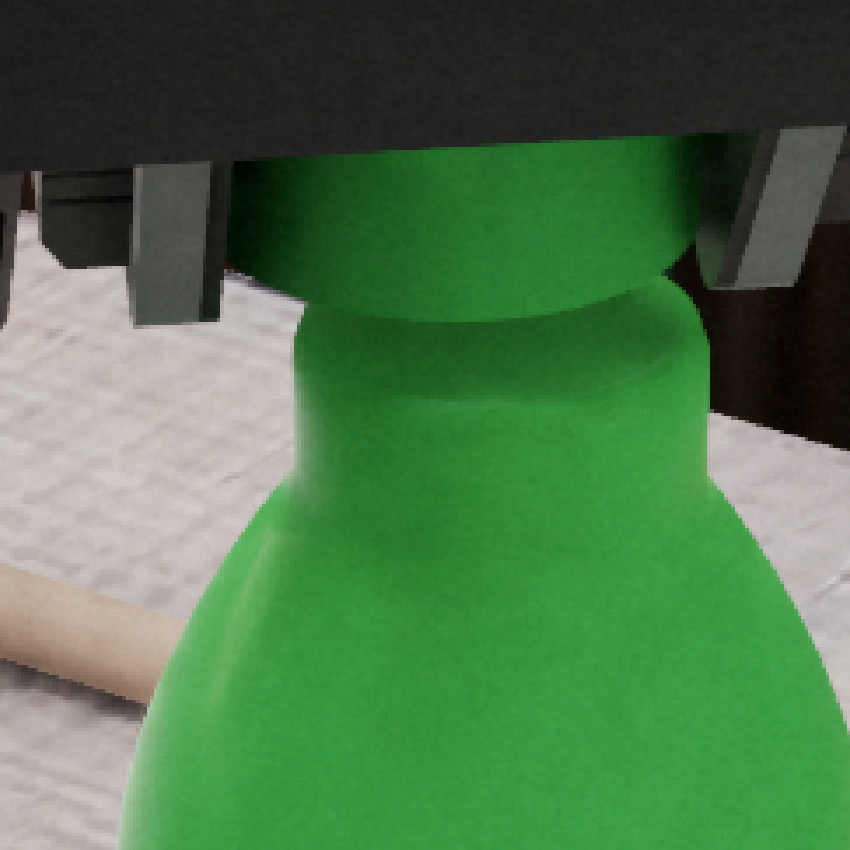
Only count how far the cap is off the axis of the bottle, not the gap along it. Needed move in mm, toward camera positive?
-2.3 mm
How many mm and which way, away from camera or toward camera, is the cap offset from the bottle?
2.3 mm toward the camera.
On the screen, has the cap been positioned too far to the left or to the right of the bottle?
It has been positioned too far to the left.
